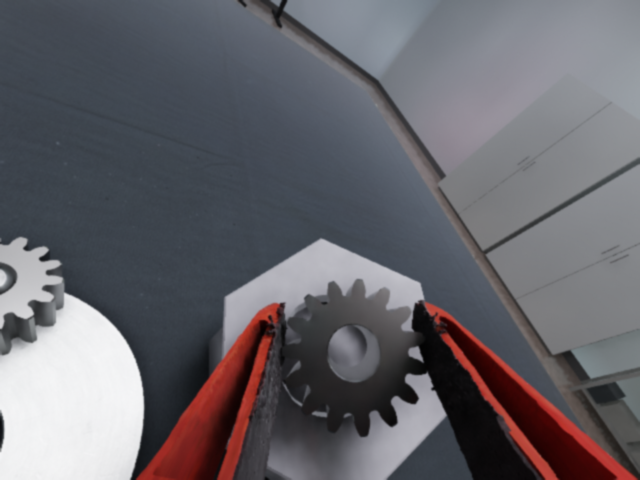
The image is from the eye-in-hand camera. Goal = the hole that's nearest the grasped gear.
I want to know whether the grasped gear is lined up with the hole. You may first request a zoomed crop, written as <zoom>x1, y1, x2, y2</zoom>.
<zoom>190, 230, 440, 480</zoom>
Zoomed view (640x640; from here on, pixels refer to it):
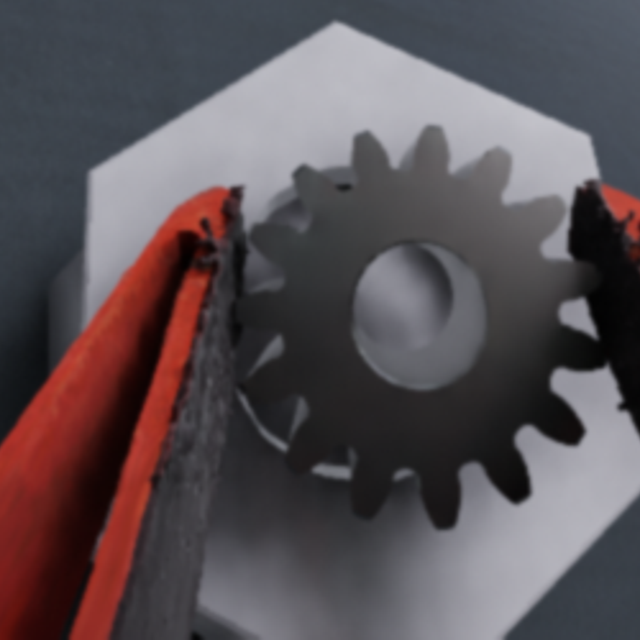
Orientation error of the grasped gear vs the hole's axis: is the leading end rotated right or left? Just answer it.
Right
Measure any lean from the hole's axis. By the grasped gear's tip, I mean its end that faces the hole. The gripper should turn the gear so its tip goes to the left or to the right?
So the tip goes to the left.
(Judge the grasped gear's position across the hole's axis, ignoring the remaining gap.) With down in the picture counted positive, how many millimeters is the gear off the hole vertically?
-2 mm
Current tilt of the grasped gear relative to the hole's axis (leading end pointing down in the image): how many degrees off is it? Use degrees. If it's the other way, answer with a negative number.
-9
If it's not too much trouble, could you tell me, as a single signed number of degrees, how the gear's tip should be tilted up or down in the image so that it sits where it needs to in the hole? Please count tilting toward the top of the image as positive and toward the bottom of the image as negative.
-9°
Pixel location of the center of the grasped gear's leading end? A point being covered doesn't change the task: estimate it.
(401, 294)
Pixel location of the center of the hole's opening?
(368, 309)
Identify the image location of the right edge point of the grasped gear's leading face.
(547, 297)
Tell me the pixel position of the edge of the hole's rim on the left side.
(219, 308)
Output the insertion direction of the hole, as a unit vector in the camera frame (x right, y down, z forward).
[-0.10, 0.43, 0.90]
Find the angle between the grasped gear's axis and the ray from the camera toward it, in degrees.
6°
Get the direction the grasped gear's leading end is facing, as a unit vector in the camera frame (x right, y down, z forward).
[0.01, 0.28, 0.96]
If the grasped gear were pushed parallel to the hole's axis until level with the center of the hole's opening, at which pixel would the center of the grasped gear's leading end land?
(393, 298)
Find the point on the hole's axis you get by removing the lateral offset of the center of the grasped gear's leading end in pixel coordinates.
(374, 306)
